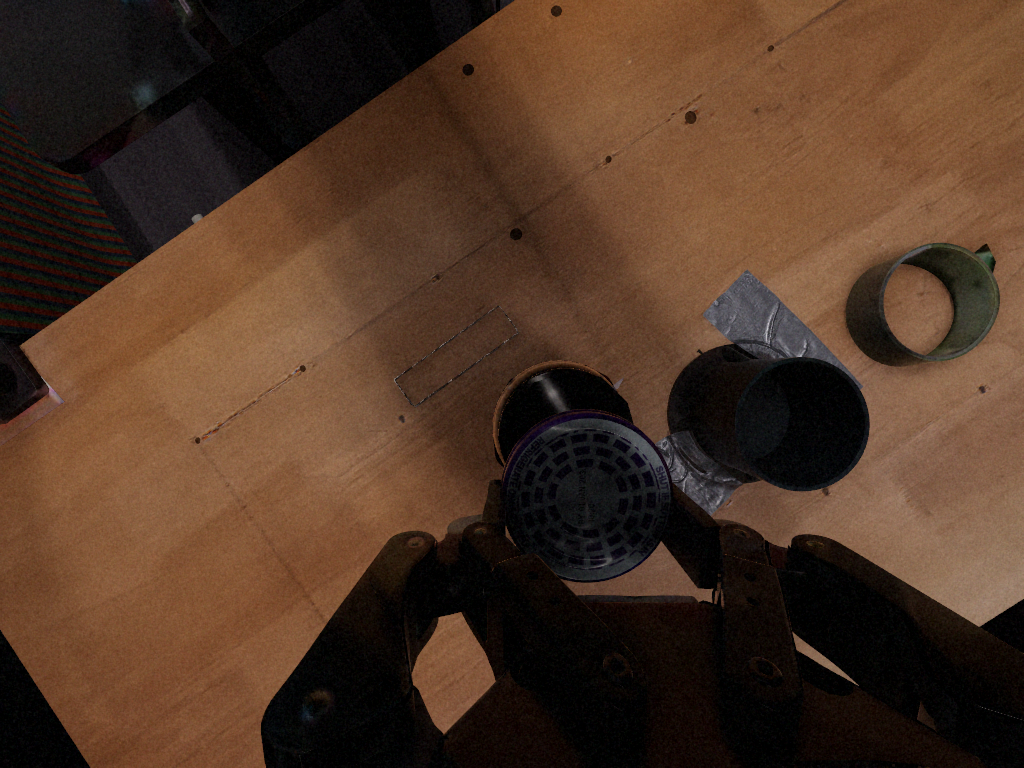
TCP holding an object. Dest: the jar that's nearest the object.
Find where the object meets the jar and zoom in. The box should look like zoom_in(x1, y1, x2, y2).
zoom_in(350, 348, 770, 768)
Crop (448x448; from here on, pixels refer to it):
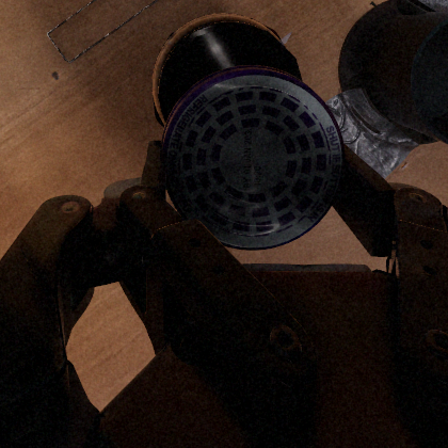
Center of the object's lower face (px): (249, 153)
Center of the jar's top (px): (231, 95)
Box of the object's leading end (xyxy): [160, 65, 337, 239]
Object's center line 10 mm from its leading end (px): (254, 162)
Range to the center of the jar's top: 17.1 cm
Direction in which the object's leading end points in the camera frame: [-0.01, -0.05, 1.00]
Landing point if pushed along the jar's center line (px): (243, 144)

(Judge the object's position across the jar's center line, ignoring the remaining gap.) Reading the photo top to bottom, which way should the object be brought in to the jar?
Toward the top

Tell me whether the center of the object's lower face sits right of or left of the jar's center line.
Right

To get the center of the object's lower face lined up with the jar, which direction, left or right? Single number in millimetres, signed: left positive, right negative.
5.0
